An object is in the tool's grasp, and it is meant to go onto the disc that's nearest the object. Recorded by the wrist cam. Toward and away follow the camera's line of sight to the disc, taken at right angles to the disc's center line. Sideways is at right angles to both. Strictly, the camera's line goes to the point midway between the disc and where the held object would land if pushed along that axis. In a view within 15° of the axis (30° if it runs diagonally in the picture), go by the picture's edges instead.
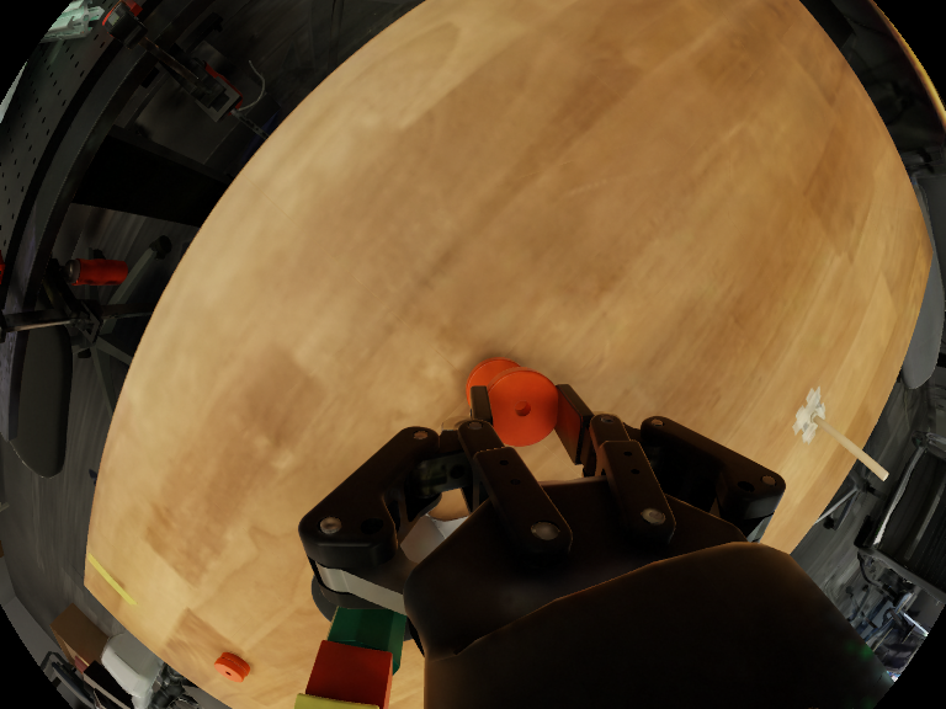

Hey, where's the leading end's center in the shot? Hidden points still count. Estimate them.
(519, 403)

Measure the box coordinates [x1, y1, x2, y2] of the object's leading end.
[481, 366, 555, 439]

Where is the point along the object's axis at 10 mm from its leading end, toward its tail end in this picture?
(522, 410)

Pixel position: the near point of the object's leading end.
(502, 370)

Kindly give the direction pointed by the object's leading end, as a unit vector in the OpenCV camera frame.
[-0.05, -0.15, 0.99]

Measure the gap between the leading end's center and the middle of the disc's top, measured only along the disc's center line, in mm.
26.2 mm

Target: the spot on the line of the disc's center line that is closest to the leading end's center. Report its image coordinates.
(506, 406)

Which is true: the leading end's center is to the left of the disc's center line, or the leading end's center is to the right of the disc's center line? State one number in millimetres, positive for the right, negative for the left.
6.0

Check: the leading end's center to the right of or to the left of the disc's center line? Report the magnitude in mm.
right, 6.0 mm

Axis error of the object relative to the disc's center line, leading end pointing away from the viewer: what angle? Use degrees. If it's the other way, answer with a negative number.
0
